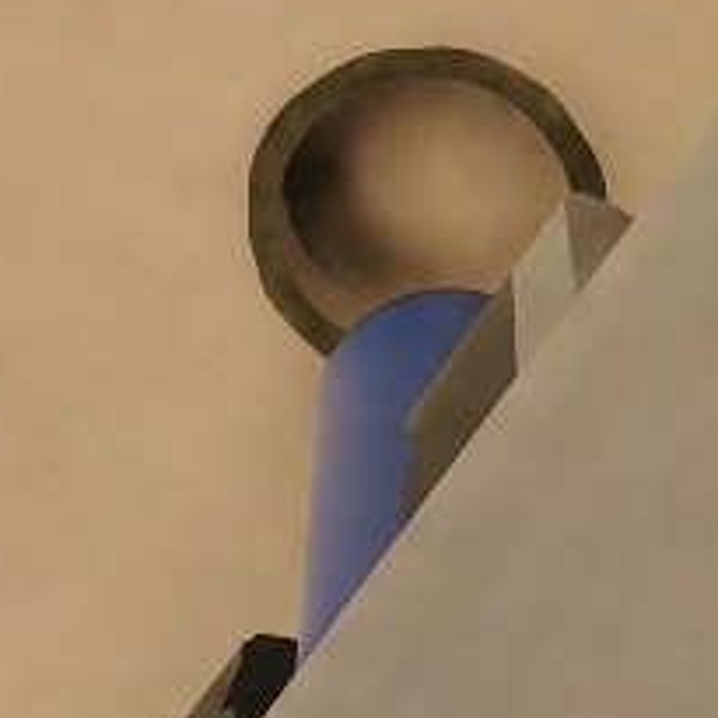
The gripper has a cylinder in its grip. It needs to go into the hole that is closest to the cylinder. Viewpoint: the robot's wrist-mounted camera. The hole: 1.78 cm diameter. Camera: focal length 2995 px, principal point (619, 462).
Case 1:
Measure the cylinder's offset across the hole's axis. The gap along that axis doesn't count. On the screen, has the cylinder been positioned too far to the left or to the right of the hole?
It has been positioned too far to the right.

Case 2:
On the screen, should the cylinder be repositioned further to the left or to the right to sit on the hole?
It should be repositioned further to the left.

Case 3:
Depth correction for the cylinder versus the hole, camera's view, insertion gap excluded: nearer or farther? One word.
nearer
